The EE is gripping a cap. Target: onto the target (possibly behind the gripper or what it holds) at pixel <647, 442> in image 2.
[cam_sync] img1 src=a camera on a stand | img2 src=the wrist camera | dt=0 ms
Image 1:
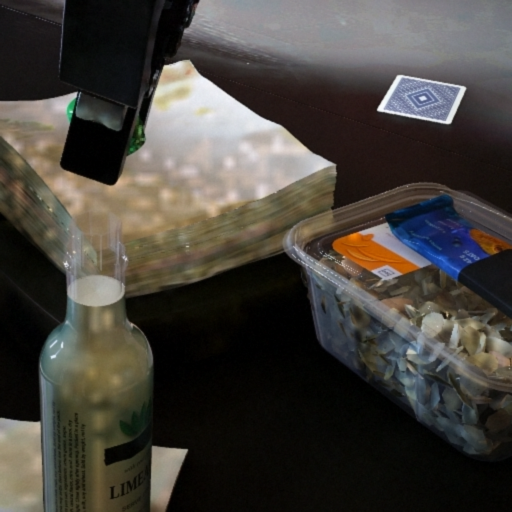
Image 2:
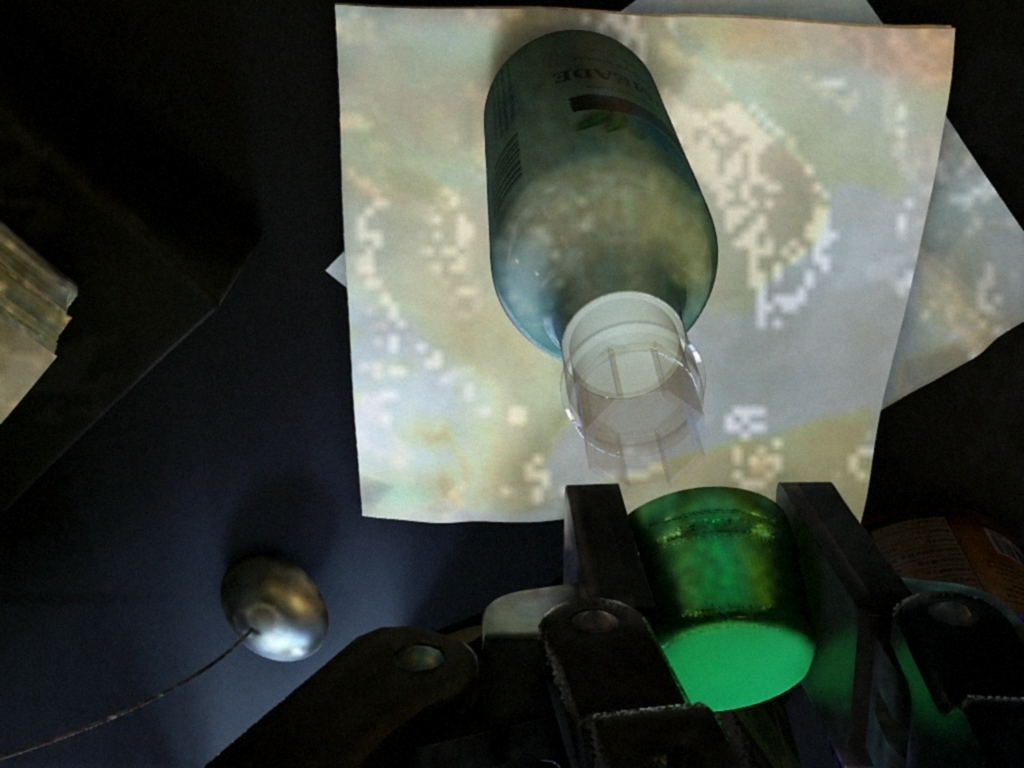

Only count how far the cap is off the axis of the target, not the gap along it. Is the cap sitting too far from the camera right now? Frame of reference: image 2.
No
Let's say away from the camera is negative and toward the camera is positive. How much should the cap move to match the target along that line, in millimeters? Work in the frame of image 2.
-6.7 mm
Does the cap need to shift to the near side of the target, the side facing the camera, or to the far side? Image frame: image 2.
far
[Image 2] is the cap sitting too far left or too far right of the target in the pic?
too far right
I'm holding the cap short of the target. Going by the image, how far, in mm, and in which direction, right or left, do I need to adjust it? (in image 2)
4.0 mm, left
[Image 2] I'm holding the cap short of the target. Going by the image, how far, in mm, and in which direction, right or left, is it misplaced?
4.0 mm, right
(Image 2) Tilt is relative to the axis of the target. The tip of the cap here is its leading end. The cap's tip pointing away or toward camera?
toward
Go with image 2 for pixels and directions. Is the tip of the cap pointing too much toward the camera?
Yes
